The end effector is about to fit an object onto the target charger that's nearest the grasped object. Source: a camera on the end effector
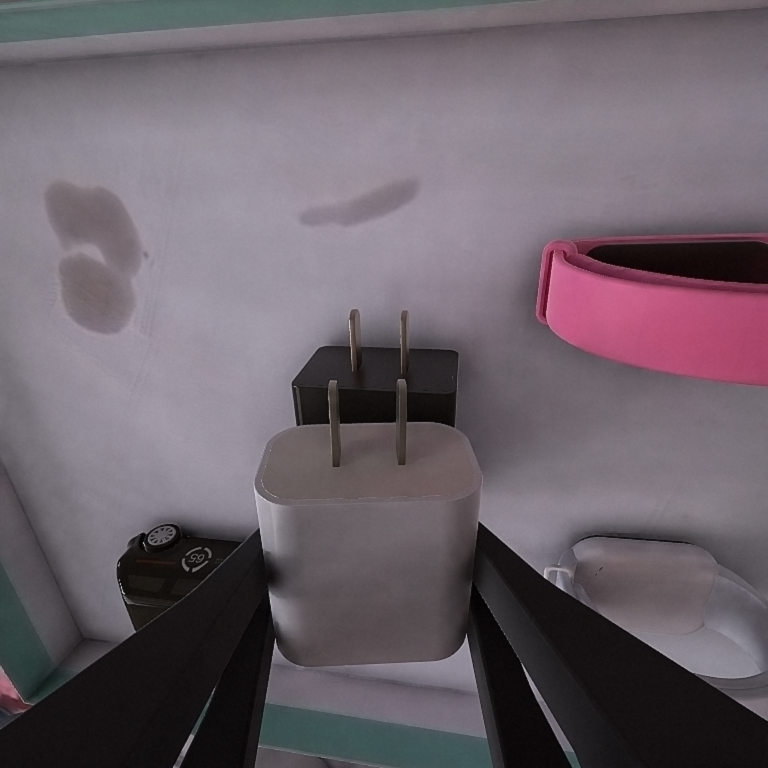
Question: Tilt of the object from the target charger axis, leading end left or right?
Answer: left
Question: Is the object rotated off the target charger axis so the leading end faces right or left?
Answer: left
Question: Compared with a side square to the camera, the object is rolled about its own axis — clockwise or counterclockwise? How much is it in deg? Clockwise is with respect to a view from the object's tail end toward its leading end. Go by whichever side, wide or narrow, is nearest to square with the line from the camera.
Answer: 1 deg clockwise
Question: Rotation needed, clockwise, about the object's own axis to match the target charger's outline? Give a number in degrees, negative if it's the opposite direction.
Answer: -1
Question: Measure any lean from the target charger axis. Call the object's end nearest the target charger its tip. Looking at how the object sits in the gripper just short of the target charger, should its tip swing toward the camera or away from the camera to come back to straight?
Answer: Its tip should swing 4° toward the camera.
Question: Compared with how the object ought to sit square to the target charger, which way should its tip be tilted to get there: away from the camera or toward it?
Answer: Toward it
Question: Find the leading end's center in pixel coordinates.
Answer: x=368, y=497
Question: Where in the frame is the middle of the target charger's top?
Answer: x=373, y=479
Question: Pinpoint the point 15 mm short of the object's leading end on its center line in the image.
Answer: x=370, y=541
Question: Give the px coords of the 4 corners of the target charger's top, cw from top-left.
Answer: x=291, y=385, x=454, y=395, x=445, y=561, x=309, y=545
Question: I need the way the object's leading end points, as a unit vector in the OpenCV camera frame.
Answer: [-0.05, -0.42, 0.91]
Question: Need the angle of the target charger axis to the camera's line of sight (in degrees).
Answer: 39
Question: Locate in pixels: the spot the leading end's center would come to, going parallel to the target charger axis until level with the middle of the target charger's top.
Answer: x=374, y=478
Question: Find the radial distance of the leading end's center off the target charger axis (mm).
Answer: 0.4
